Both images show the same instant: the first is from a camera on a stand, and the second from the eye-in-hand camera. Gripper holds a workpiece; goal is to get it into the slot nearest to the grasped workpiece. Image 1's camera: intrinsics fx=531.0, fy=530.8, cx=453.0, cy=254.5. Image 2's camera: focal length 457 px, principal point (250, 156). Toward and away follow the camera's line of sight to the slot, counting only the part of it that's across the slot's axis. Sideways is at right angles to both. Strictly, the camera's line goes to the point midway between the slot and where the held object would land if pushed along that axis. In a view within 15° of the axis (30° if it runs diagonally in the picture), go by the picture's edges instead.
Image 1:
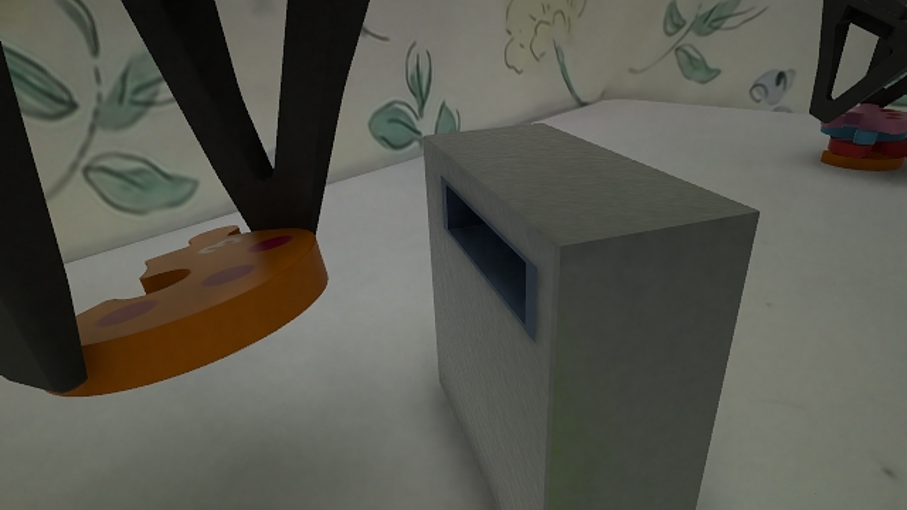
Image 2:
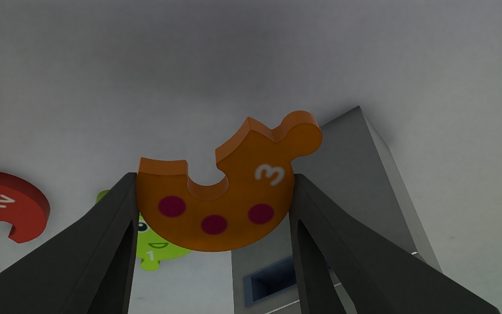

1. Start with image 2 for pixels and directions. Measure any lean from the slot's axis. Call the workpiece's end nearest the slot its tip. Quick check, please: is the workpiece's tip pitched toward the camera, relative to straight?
Yes

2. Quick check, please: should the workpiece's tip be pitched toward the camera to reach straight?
No

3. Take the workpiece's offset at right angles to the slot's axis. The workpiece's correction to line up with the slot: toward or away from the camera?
Away

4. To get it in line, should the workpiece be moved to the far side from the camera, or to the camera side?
To the far side from the camera, 2 mm.

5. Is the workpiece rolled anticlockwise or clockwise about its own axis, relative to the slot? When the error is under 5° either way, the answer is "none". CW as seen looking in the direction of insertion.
Anticlockwise

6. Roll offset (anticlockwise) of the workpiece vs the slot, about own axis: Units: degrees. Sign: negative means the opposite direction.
7.8

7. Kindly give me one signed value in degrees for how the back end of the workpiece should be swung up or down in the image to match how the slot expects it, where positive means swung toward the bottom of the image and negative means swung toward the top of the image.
+8.6°
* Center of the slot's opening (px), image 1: (478, 242)
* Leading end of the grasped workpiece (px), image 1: (322, 260)
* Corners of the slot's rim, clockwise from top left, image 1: (445, 183), (526, 262), (525, 325), (447, 229)
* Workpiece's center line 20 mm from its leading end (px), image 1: (213, 289)
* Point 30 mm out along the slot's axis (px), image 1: (327, 268)
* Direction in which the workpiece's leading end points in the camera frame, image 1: [0.96, -0.26, 0.12]
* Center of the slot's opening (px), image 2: (299, 267)
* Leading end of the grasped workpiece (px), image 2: (255, 233)
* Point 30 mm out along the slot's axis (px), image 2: (255, 231)
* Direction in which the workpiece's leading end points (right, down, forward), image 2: [0.52, 0.69, 0.51]
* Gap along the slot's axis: 31 mm
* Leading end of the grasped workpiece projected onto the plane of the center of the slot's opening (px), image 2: (301, 269)
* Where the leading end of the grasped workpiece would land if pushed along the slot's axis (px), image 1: (477, 235)
